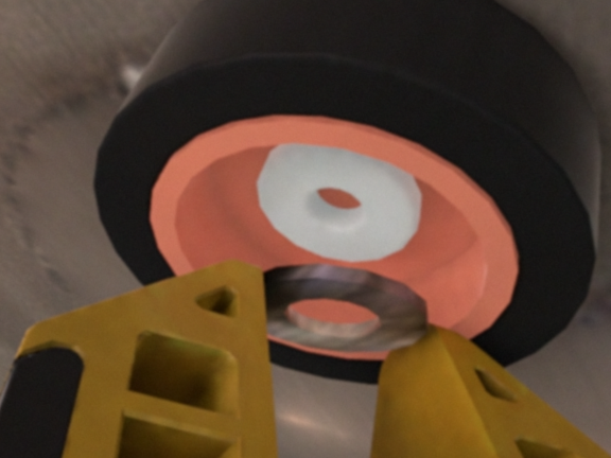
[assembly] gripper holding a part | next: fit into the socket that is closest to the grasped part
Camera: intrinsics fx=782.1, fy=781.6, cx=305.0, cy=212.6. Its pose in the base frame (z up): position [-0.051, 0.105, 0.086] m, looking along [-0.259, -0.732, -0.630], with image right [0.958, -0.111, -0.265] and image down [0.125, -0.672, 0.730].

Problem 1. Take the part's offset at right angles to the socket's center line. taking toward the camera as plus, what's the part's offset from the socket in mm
-4.3 mm
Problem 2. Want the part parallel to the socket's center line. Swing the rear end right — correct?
No
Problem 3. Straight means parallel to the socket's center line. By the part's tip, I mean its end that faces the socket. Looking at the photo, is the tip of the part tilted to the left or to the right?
To the left.
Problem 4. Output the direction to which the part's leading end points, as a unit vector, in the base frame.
[-0.11, 0.20, -0.97]
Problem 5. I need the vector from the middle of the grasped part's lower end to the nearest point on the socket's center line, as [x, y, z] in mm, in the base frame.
[-2.3, 5.1, 0.0]
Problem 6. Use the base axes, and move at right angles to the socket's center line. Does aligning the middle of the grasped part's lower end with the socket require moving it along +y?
Yes
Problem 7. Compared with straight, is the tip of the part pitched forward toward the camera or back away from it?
The tip is pitched forward toward the camera.
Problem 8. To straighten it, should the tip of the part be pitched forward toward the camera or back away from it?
The tip should be pitched back away from the camera.
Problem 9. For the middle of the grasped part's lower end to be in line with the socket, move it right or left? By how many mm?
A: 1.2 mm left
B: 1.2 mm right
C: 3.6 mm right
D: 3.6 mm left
D
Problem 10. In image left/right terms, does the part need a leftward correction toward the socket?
Yes
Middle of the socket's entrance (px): (322, 257)
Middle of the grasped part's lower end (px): (334, 305)
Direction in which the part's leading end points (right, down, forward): [0.13, -0.86, 0.49]
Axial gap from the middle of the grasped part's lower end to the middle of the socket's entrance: 4.1 mm
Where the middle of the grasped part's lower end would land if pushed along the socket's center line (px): (341, 282)
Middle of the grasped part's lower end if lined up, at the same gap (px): (314, 280)
